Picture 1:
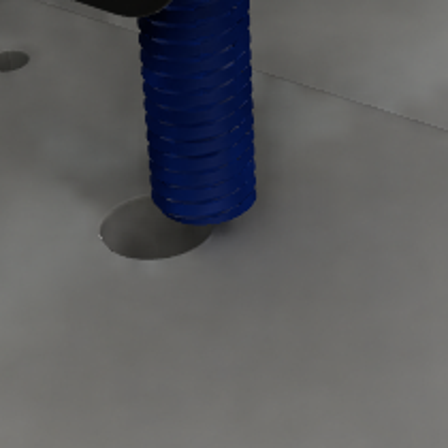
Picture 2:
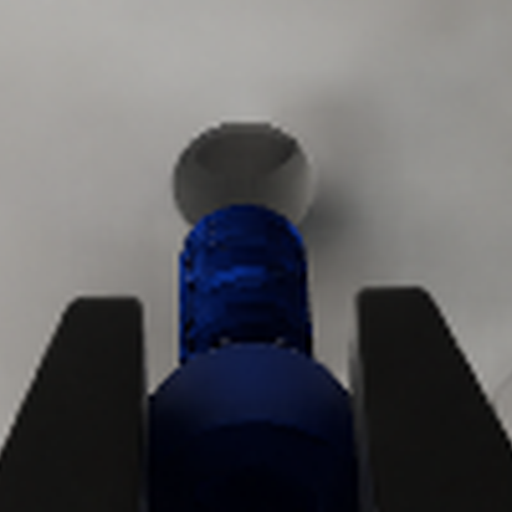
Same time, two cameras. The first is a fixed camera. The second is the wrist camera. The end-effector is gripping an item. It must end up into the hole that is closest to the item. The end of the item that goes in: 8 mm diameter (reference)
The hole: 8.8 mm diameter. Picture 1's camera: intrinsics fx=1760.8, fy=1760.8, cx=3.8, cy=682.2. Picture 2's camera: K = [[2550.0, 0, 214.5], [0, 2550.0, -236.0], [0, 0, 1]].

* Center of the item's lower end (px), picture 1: (203, 197)
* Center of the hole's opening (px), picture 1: (156, 224)
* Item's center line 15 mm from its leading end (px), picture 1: (193, 14)
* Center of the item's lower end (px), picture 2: (242, 255)
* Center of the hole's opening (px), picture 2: (243, 184)
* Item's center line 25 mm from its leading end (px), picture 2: (252, 486)
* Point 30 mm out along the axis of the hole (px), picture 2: (251, 451)
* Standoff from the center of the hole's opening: 2.3 mm
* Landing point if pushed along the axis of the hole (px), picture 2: (242, 238)
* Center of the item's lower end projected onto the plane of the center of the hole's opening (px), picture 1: (205, 223)

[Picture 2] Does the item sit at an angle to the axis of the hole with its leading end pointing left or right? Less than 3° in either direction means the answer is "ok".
ok
